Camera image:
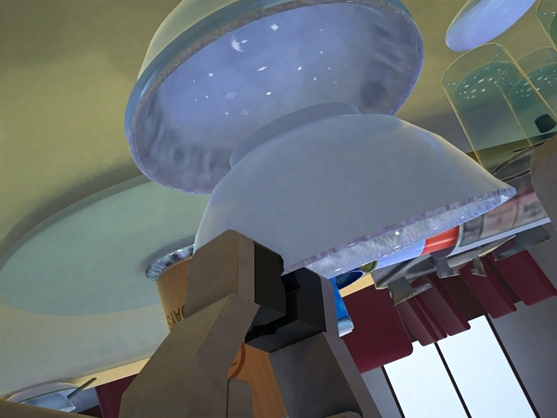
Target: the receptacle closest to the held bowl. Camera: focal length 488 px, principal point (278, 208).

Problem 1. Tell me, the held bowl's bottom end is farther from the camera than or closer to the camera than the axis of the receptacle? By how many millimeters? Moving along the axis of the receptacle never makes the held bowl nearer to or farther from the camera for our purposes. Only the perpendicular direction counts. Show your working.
Leading end at (294, 139), receptacle at (283, 120)
Gap along the axis ≈ 12.1 mm
Pushed straight in, it lands at (282, 112)
Its miss has a component of 7.8 px closer to the camera
Scale that way ≈ 1.35 px/mm
Offset = 7.8 / 1.35 = 5.8 mm
=> 5.8 mm closer

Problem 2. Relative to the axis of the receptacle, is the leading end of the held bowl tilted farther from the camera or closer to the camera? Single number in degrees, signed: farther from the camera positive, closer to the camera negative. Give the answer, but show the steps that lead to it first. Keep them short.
If it were straight, the held bowl would be seen about 63° from end-on
It's seen about 71° from end-on
Its back end leans 71 - 63 = 8° farther from the camera, so its leading end points closer to the camera
=> -8

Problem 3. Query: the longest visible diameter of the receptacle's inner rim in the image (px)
300

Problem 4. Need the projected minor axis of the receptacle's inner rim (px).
157

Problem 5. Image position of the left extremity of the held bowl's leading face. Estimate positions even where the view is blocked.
(230, 166)

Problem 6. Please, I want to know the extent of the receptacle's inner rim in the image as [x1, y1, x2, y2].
[136, 5, 418, 192]

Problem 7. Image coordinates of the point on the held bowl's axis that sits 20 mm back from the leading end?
(314, 190)

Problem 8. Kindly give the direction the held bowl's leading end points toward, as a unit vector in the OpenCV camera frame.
[-0.35, -0.91, 0.21]
